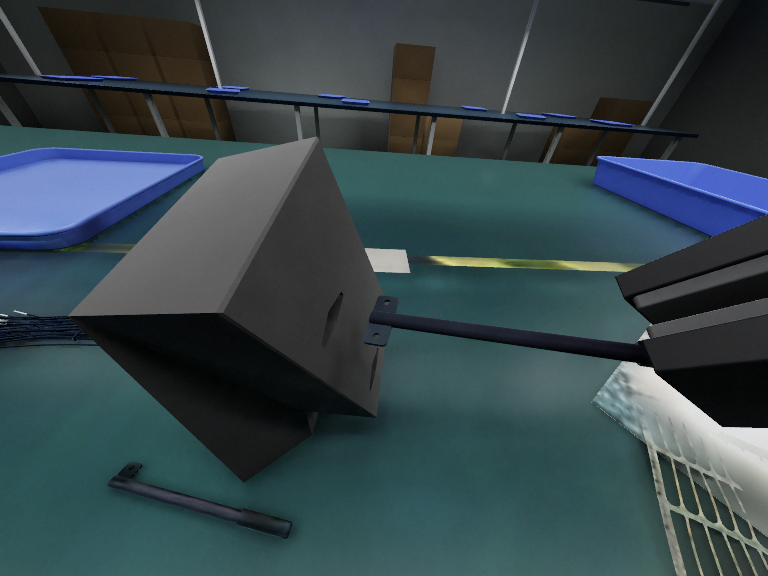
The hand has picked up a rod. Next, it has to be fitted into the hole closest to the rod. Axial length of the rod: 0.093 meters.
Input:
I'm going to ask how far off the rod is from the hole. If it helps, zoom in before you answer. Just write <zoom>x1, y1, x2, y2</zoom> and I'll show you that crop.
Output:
<zoom>230, 170, 540, 480</zoom>
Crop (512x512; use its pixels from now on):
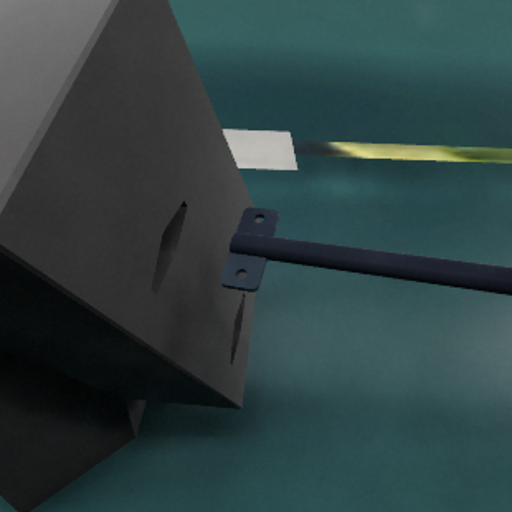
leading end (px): (232, 243)
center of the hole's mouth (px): (170, 242)
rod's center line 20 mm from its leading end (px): (336, 257)
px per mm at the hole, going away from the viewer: 2.4
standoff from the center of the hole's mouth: 11.4 mm
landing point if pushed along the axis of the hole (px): (178, 244)
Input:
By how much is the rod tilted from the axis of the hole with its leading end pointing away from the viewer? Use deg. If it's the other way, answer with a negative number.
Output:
1
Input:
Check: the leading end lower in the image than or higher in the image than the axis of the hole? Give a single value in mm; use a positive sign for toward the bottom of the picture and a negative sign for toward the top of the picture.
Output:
0.4
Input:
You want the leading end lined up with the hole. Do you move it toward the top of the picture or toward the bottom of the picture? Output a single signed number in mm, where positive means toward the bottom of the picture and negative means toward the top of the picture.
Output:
-0.4
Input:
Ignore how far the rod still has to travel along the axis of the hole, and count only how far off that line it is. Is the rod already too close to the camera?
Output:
No
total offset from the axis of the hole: 3.9 mm
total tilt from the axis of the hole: 8°
